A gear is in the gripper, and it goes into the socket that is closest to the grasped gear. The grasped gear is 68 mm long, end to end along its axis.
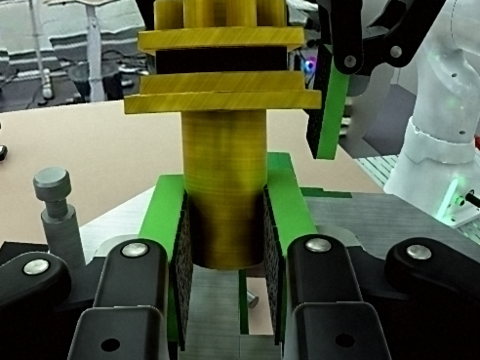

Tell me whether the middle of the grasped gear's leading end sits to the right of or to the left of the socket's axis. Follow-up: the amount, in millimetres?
22 mm left
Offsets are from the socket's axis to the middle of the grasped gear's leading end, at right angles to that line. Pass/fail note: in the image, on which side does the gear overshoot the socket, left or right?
Left
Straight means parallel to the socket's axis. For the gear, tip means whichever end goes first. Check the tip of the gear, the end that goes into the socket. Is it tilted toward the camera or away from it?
Toward the camera
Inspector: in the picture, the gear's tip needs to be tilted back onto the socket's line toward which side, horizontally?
Left
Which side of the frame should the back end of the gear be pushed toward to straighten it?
Right
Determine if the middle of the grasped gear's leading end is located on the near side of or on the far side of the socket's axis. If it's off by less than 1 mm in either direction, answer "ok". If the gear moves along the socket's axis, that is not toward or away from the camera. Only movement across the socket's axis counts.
near side
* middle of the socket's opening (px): (298, 287)
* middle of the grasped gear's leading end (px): (227, 254)
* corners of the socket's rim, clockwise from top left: (237, 247), (343, 249), (368, 332), (239, 333)
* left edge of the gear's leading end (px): (189, 253)
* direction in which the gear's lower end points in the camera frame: [0.03, 0.96, 0.26]
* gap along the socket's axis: 13 mm
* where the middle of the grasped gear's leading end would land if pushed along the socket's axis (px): (225, 288)
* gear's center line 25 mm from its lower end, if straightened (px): (232, 177)
